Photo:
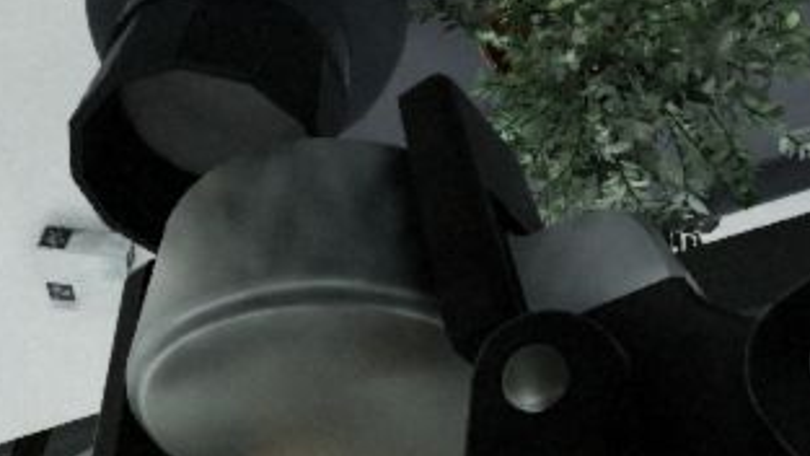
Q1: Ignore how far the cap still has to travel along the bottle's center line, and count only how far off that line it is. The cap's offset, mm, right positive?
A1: 23 mm
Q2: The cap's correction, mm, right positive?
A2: -23 mm
